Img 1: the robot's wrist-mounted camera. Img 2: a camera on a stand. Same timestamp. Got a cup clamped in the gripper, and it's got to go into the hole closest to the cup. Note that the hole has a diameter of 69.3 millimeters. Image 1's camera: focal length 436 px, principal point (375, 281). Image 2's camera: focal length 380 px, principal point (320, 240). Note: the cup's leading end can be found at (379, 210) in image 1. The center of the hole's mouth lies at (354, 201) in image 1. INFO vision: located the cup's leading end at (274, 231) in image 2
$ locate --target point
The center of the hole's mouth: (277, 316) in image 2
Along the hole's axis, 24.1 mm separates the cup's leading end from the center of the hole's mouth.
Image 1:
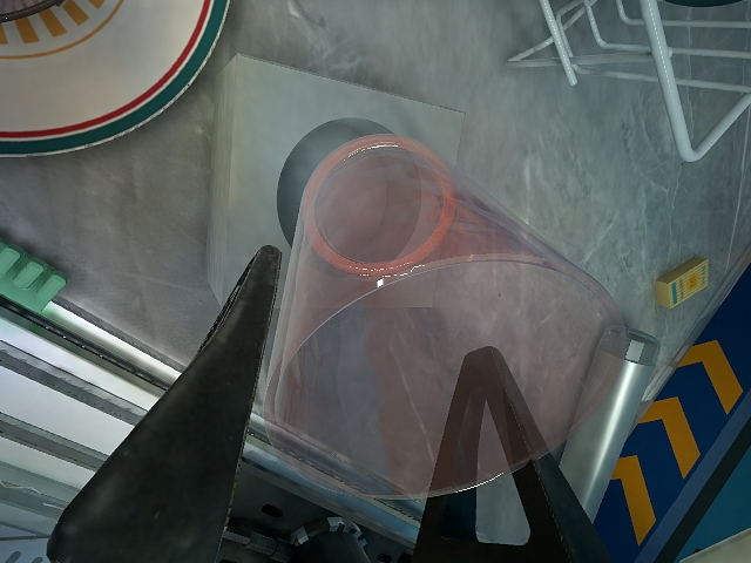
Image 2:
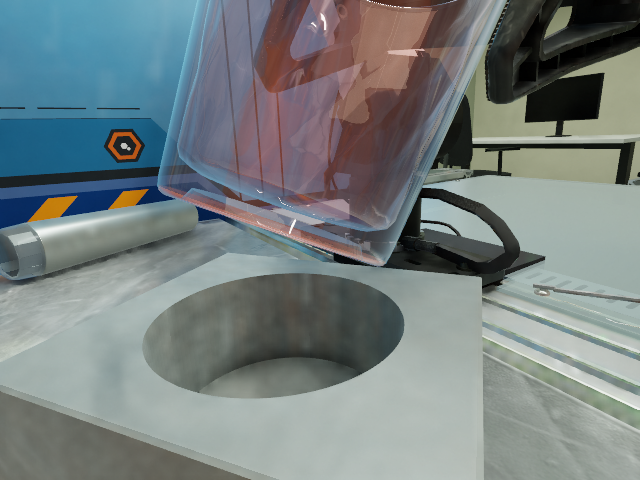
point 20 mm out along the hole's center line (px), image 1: (375, 206)
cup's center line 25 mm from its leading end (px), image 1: (391, 243)
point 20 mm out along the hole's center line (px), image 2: (272, 247)
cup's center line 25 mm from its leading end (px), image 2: (304, 143)
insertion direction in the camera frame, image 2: [0.03, 0.96, 0.26]
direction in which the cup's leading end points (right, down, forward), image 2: [-0.32, 0.95, -0.03]
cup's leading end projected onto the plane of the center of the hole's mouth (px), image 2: (279, 314)
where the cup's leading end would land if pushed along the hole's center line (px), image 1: (354, 204)

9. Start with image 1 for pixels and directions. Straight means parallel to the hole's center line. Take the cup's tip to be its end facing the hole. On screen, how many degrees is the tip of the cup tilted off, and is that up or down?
24.0°, up

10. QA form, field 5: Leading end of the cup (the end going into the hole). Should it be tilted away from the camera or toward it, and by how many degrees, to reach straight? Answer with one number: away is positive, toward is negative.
-11.3°

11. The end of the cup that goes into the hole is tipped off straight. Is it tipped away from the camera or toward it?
away
